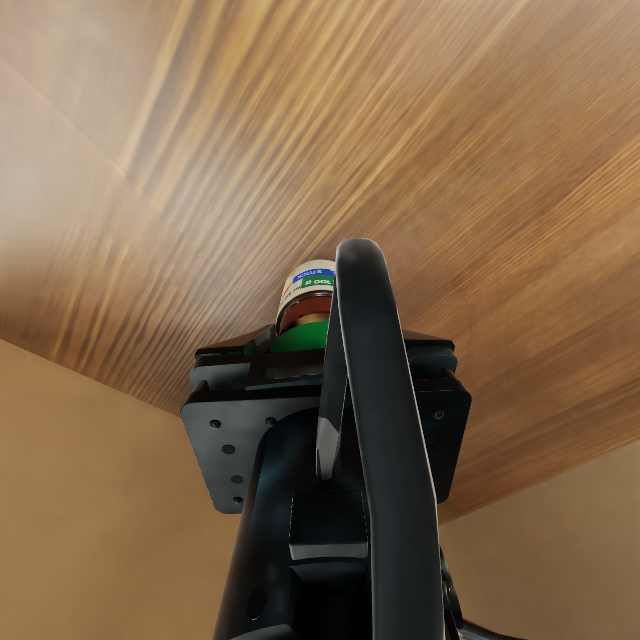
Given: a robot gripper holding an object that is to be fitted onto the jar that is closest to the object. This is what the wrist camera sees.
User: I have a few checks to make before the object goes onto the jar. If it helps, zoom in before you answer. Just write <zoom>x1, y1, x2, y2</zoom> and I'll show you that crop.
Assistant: <zoom>210, 270, 400, 460</zoom>
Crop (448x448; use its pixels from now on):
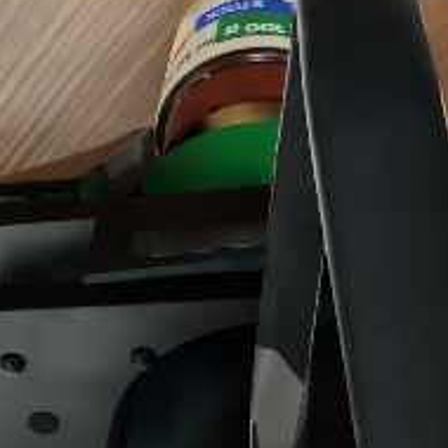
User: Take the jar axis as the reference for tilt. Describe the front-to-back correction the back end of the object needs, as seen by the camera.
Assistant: Leaning toward the camera
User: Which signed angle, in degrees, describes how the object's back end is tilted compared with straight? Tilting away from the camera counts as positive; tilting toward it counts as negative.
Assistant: +13°
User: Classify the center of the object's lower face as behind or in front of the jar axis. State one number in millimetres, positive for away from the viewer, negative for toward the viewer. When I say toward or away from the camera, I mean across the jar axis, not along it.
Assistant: -0.5
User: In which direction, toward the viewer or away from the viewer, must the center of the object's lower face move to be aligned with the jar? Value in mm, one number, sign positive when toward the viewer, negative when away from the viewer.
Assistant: -0.5
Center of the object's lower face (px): (267, 205)
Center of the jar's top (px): (263, 185)
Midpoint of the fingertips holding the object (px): (266, 148)
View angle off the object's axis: 54°
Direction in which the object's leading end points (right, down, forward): [-0.02, -0.72, 0.69]
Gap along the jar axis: 9.5 mm
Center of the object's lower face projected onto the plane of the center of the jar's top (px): (266, 183)
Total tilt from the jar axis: 13°
